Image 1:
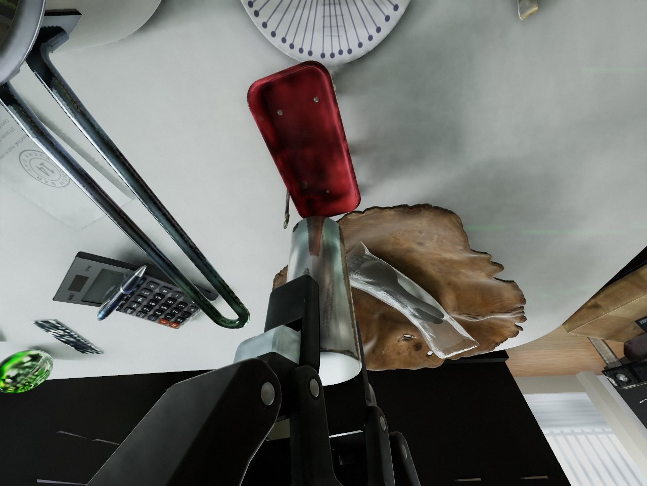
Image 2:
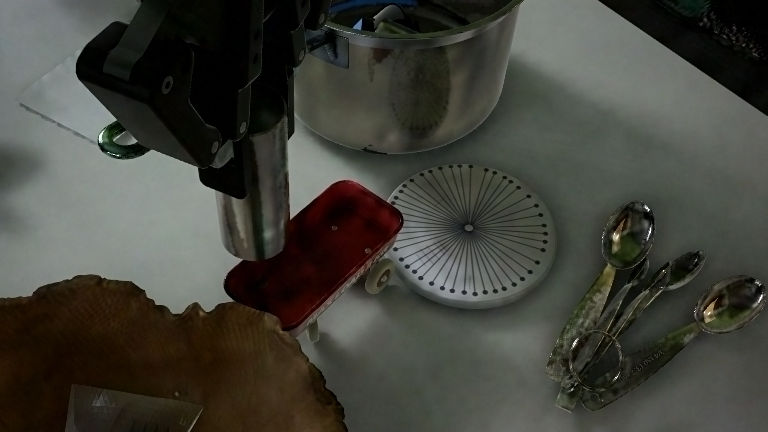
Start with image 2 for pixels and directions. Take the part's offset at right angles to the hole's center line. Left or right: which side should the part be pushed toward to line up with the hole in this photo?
right

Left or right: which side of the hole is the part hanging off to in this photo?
left

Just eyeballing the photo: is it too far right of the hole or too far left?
It's too far left.

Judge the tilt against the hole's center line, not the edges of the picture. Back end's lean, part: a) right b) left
a

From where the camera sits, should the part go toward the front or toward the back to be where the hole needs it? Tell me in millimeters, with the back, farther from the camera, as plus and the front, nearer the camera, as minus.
+16.8 mm

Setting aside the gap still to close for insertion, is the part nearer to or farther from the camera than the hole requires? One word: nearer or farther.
nearer
